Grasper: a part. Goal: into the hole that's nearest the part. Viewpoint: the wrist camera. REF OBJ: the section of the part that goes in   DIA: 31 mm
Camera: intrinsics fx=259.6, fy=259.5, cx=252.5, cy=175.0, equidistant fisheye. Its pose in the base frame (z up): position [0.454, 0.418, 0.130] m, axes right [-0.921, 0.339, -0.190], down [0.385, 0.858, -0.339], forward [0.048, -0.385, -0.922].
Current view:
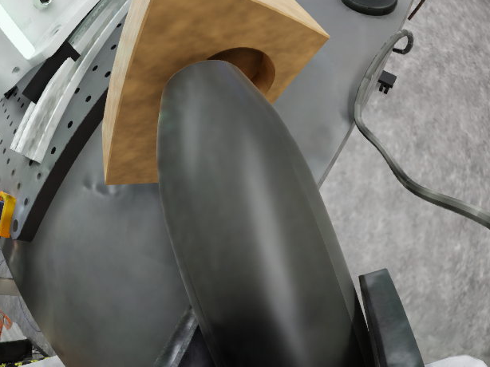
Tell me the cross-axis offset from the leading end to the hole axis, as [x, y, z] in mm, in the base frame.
[-8.8, 0.0, -10.0]
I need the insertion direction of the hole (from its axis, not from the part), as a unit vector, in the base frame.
[0.00, -1.00, 0.00]
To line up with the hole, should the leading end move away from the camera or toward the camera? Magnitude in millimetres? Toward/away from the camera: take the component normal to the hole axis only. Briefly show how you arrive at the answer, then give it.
Leading end at (201, 85), hole at (232, 84)
Gap along the axis ≈ 4.5 mm
Pushed straight in, it lands at (198, 76)
Its miss has a component of 20.1 px toward the camera
Scale that way ≈ 2.1 px/mm
Offset = 20.1 / 2.1 = 9.6 mm
Final answer: away, 9.6 mm
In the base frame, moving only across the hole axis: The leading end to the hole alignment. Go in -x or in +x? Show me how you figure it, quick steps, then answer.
Move right ≈ 9.2 mm, along [-1.00, 0.00, -0.05]
Move away from the camera ≈ 9.6 mm, along [0.05, 0.00, -1.00]
x: 9.2 × -1.0 + 9.6 × 0.05 = -8.7 mm
Final answer: -x
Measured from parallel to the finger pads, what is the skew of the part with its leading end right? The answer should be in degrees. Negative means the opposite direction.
-6
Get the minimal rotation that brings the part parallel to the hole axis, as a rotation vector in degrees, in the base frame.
[8, 0, 2]
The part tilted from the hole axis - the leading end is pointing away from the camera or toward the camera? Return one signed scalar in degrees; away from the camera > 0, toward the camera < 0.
-8
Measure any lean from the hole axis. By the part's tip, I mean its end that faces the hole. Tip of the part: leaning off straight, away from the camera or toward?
Toward
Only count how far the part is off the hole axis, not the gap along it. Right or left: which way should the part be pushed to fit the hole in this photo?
It should be pushed to the right.
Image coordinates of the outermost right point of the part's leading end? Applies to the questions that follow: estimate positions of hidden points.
(240, 71)
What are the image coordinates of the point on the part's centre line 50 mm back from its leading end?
(256, 249)
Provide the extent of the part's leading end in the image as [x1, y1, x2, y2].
[161, 56, 240, 109]
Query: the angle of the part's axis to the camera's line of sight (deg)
53°
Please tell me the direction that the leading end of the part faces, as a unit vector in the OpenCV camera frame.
[-0.33, -0.91, 0.25]
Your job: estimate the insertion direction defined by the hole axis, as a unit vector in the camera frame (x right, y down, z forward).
[-0.34, -0.86, 0.39]
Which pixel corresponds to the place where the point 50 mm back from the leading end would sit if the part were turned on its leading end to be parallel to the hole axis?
(259, 246)
